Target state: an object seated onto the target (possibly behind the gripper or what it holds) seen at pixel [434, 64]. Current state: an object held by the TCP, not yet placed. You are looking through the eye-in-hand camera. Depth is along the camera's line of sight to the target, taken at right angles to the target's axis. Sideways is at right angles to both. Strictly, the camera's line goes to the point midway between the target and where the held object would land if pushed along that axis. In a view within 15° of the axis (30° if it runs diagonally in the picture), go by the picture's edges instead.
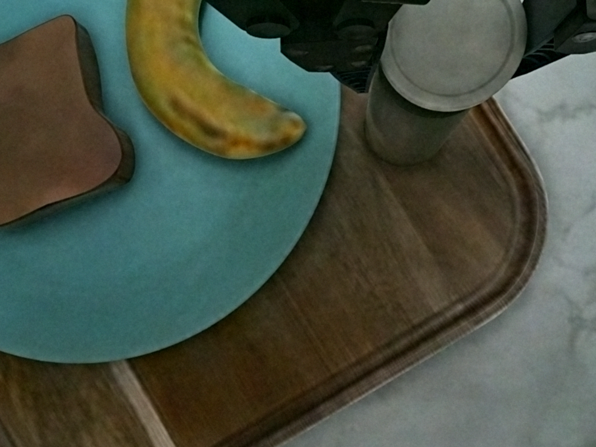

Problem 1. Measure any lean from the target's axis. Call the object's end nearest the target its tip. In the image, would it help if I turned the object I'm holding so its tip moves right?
Yes
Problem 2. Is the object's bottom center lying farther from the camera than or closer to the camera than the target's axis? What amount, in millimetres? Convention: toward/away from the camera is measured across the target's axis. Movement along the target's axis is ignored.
2.6 mm closer
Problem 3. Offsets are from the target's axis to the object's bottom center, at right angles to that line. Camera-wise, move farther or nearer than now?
Farther
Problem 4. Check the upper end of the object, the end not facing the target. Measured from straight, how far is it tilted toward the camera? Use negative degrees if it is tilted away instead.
3°
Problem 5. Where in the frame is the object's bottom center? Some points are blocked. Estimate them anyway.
(448, 40)
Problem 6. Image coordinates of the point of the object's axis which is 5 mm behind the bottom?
(452, 34)
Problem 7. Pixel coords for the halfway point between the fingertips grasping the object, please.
(428, 73)
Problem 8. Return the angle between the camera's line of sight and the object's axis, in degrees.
22
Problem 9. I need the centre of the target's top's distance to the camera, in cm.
19.1 cm
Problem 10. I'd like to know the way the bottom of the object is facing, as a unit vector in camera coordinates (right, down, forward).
[0.07, -0.02, 1.00]
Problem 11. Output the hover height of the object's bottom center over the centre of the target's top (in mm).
26.0
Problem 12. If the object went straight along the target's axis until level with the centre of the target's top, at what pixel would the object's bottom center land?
(432, 71)
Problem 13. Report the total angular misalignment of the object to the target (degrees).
3
